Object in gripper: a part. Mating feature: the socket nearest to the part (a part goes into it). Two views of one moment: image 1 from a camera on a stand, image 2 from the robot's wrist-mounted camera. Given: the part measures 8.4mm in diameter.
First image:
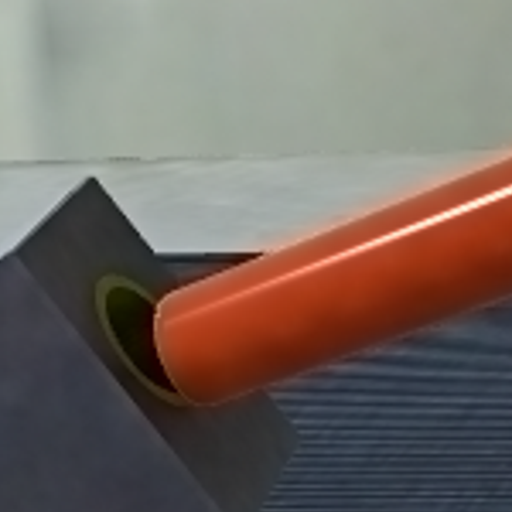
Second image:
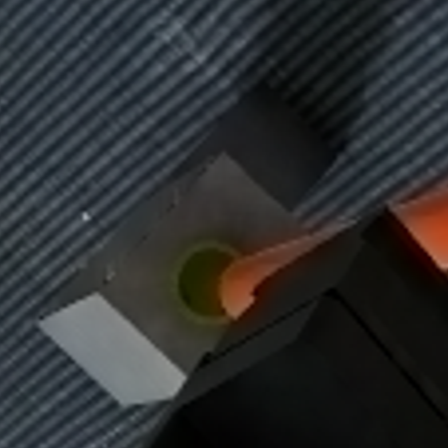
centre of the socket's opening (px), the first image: (148, 339)
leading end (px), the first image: (188, 350)
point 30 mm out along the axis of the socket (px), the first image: (480, 100)
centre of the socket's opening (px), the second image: (211, 283)
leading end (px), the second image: (247, 290)
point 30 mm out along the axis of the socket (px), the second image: (260, 263)
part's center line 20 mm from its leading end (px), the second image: (316, 269)
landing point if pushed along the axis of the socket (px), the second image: (241, 293)
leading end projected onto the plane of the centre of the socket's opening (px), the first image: (149, 378)

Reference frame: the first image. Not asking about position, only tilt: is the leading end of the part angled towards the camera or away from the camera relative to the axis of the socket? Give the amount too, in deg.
6 degrees away

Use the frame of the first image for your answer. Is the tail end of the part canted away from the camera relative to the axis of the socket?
no

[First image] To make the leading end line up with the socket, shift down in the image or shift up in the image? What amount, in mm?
2 mm up

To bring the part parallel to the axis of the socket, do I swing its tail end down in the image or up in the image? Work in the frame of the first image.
up

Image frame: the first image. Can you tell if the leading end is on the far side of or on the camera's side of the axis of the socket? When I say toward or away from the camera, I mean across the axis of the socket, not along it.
camera's side

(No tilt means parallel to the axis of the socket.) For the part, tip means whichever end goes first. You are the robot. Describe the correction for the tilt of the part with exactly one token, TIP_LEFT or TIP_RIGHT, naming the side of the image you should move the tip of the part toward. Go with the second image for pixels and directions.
TIP_RIGHT

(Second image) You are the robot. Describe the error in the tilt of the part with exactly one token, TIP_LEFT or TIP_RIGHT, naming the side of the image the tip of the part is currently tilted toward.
TIP_LEFT
